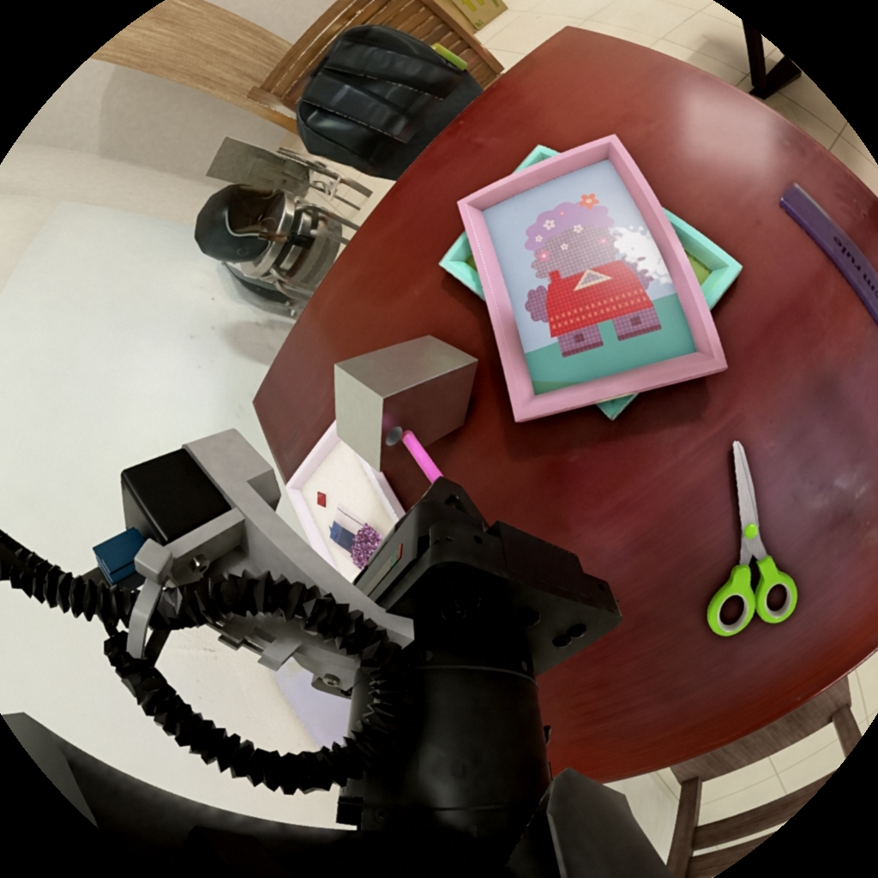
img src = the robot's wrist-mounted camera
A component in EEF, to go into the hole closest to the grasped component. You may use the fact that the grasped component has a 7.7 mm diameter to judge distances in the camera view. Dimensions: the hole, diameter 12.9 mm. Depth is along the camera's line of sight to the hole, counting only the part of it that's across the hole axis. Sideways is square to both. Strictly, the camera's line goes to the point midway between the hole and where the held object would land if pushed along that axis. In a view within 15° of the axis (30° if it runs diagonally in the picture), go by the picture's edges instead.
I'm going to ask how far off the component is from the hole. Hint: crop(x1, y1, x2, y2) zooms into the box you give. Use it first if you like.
crop(360, 370, 460, 470)
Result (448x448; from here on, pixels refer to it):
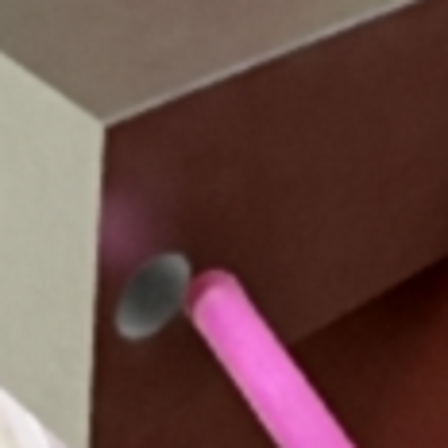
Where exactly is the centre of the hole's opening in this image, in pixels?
[153, 296]
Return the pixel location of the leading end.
[205, 287]
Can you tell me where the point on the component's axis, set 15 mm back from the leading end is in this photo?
[259, 365]
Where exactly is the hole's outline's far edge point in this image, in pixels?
[175, 312]
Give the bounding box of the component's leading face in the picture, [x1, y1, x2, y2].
[178, 265, 230, 309]
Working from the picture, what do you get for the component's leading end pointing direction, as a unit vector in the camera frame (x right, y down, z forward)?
[-0.51, -0.66, 0.55]
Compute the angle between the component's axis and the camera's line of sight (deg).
53
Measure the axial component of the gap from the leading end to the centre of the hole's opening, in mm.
6.6
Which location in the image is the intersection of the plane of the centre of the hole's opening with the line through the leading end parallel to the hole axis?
[171, 263]
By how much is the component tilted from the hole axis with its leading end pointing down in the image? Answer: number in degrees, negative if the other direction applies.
-15
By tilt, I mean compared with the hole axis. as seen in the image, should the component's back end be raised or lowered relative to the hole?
it should be raised.
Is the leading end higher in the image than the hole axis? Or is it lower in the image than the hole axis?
Higher
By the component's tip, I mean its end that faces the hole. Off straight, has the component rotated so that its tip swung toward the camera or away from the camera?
Away from the camera
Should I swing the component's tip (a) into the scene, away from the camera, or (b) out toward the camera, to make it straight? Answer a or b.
b
